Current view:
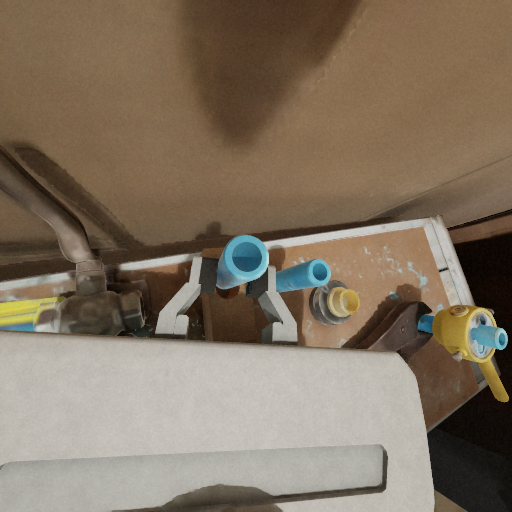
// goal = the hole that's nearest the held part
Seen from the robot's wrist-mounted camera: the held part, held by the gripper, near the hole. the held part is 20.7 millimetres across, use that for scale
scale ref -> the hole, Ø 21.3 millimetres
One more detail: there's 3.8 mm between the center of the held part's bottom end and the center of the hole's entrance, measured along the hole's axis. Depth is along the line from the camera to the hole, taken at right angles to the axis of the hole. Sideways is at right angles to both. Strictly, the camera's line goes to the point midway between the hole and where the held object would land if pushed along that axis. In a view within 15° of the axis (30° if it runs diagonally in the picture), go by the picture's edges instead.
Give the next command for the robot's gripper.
Swing the held part's back end 8° further from the camera, pivoting on its leading end. Shift the held part 8.6 mm toward the bottom of the picture. Then guide it straight in.
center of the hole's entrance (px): x=227, y=286
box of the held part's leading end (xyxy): [212, 264, 236, 289]
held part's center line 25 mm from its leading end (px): x=228, y=274
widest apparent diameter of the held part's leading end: 25 px
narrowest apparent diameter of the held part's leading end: 24 px
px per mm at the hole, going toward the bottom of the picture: 1.2
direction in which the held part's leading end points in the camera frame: [-0.23, 0.18, 0.96]
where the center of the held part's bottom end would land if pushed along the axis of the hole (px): x=223, y=277
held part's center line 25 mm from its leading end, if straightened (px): x=232, y=272
